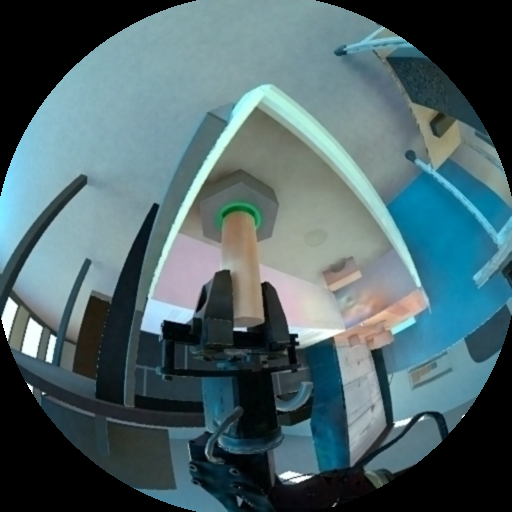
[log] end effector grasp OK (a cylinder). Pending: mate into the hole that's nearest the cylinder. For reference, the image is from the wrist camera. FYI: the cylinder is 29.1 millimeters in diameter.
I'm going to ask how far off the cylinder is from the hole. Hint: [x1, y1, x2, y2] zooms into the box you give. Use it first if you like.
[130, 160, 310, 340]
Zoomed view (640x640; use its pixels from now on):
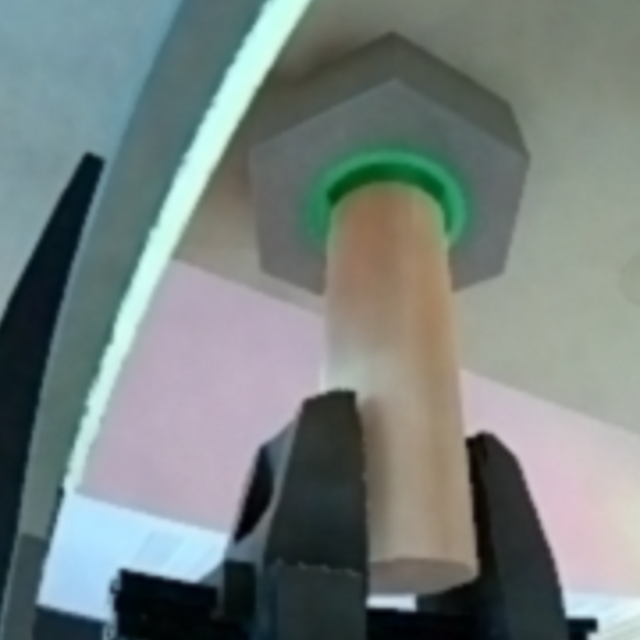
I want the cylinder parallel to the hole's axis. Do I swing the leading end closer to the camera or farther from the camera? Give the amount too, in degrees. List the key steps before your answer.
If it were straight, the cylinder would be seen about 39° from end-on
It's seen about 45° from end-on
Its tail end leans 45 - 39 = 6° farther from the camera, so its leading end points closer to the camera
Answer: 6 degrees farther
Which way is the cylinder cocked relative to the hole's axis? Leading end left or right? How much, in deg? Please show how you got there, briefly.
Leading end at (386, 224)
50 mm back along its center line: (390, 395)
If it were straight, that would be at (395, 381)
The difference has a component of 6.0 px left
At about 4.88 px/mm, that's 6.0 / 4.88 = 1.2 mm
Its tail end leans asin(1.2 / 50) = 1° that way, so its leading end points right
Answer: 1 degree right
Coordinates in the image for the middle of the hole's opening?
(386, 217)
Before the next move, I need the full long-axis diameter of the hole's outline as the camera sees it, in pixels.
134
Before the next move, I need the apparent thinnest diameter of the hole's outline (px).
105
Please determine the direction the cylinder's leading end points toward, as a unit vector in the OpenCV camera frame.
[-0.07, -0.82, 0.57]
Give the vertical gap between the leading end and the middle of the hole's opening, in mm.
3.4
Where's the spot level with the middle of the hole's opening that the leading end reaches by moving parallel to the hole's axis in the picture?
(386, 216)
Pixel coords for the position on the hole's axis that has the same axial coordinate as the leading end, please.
(387, 225)
